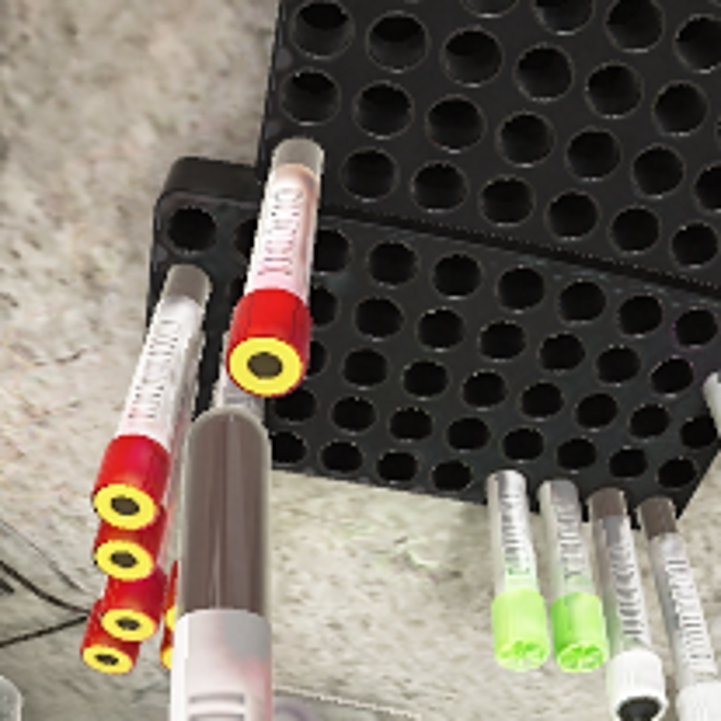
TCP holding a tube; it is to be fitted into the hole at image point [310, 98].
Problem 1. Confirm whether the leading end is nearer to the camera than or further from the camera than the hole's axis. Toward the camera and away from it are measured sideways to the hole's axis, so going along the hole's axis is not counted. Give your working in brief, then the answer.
Leading end at (228, 414), hole at (310, 98)
Gap along the axis ≈ 114.3 mm
Pushed straight in, it lands at (286, 113)
Its miss has a component of 19.1 px further from the camera
Scale that way ≈ 3.72 px/mm
Offset = 19.1 / 3.72 = 5.1 mm
Answer: further
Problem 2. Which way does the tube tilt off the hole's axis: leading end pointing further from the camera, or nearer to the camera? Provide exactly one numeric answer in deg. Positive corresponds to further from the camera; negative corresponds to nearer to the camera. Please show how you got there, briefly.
Leading end at (228, 414)
30 mm back along its center line: (223, 594)
If it were straight, that would be at (198, 569)
The difference has a component of 24.5 px further from the camera
At about 4.88 px/mm, that's 24.5 / 4.88 = 5.0 mm
Its rear end leans asin(5.0 / 30) = 10° that way, so its leading end points nearer to the camera
Answer: -10
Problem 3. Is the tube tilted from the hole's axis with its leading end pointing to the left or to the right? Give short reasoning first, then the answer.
Leading end at (228, 414)
30 mm back along its center line: (223, 594)
If it were straight, that would be at (198, 569)
The difference has a component of 28.8 px to the right
At about 7.8 px/mm, that's 28.8 / 7.8 = 3.7 mm
Its rear end leans asin(3.7 / 30) = 7° that way, so its leading end points to the left
Answer: left
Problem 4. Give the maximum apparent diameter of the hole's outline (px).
55 px
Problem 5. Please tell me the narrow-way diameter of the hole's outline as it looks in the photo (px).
50 px
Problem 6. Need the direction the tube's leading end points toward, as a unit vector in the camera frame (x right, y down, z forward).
[0.01, -0.81, 0.59]
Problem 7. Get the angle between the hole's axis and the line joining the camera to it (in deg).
22 degrees
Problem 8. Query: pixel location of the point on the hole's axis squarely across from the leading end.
(266, 394)
